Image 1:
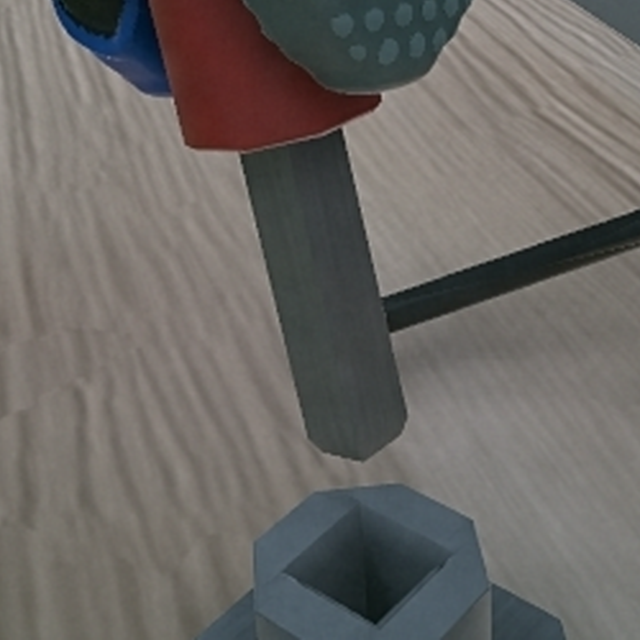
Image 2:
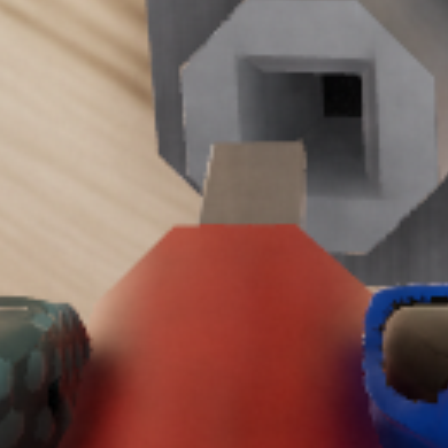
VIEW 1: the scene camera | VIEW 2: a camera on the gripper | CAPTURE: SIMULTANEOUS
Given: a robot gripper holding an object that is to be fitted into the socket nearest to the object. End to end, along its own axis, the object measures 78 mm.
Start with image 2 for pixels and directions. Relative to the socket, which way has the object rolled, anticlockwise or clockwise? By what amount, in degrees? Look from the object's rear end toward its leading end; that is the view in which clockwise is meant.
clockwise, 2°
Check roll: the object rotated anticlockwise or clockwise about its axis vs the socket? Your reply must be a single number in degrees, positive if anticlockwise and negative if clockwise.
-2
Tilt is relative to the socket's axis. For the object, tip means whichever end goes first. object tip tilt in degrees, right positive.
-16
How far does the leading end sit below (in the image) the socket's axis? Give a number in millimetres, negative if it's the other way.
0
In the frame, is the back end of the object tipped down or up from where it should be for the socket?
down
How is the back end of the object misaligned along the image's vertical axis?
Tilted down
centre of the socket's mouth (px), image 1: (368, 562)
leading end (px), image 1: (362, 445)
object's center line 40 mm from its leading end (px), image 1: (272, 64)
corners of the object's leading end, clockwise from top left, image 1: (313, 456), (360, 423), (411, 434), (364, 469)
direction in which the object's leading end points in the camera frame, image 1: [0.22, 0.96, 0.15]
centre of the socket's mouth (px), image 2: (308, 127)
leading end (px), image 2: (260, 177)
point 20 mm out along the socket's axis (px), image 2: (237, 195)
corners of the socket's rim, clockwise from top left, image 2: (241, 60), (370, 64), (375, 193), (248, 188)
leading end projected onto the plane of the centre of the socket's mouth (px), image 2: (310, 129)
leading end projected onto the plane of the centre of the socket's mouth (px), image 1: (367, 561)
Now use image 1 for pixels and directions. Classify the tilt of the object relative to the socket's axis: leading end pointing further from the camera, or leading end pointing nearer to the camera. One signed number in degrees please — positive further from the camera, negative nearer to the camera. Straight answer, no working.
-13
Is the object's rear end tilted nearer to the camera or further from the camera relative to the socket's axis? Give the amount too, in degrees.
further, 13°
